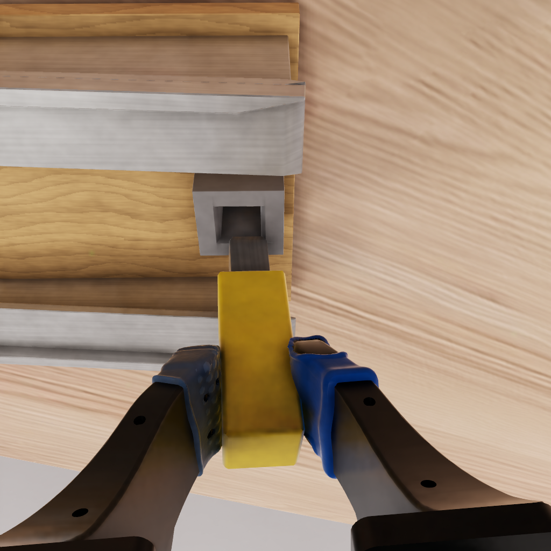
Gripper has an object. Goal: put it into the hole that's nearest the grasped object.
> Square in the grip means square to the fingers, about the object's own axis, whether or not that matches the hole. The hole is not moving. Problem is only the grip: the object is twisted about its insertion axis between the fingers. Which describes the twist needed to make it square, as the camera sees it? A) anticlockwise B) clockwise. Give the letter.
A
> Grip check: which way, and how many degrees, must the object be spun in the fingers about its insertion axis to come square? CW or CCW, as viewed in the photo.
CCW 6°
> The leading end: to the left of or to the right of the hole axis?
right
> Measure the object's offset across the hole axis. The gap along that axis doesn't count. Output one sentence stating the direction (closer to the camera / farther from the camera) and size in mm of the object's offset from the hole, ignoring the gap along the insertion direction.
The object is 8.2 mm farther from the camera.
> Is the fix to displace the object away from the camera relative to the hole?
No
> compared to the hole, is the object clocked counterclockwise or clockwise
clockwise
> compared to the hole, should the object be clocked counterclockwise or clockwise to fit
counterclockwise
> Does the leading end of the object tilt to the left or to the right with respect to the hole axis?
left
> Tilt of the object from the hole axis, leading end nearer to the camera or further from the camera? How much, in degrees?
1 degree nearer
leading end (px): (246, 246)
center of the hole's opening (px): (240, 225)
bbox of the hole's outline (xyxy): [214, 207, 264, 242]
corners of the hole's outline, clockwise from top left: (214, 207), (263, 207), (264, 241), (218, 242)
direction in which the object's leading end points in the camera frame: [-0.09, -0.75, 0.66]
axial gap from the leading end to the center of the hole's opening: 1.4 mm
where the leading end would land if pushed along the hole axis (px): (247, 243)
